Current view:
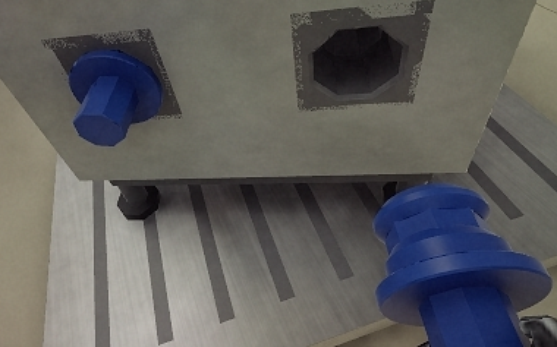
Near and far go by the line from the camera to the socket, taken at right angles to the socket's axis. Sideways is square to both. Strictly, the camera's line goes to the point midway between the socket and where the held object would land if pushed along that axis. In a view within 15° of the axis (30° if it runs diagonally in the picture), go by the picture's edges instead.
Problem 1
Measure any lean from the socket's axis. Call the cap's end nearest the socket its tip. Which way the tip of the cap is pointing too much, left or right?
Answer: It points too much to the left.

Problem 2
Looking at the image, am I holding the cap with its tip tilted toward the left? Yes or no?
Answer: Yes

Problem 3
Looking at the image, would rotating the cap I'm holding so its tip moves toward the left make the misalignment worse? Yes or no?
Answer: Yes

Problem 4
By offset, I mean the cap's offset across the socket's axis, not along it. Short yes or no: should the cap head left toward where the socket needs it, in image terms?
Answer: Yes

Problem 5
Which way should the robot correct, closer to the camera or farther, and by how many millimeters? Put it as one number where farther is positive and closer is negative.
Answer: -7 mm

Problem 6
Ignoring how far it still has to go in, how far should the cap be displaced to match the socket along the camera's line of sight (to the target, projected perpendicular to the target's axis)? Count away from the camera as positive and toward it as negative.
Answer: -7 mm
